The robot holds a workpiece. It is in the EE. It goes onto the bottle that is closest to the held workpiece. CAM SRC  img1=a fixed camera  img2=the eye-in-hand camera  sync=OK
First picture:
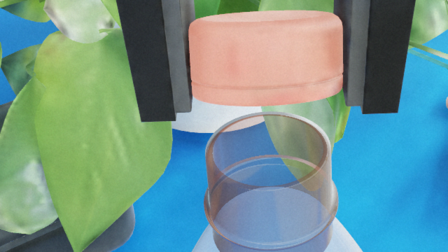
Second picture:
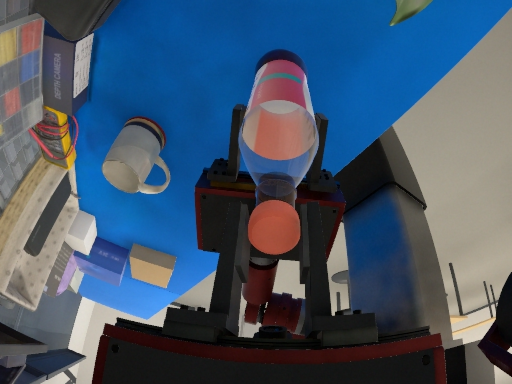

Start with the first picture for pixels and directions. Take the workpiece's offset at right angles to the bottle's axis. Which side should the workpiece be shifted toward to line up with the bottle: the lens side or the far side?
the lens side
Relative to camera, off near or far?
Far
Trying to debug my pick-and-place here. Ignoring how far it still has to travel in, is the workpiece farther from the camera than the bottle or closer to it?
Farther
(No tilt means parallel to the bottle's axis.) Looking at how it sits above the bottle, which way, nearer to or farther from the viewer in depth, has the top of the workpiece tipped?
Away from the viewer
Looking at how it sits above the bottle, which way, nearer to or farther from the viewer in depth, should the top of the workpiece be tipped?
Toward the viewer
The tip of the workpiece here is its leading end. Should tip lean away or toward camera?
away
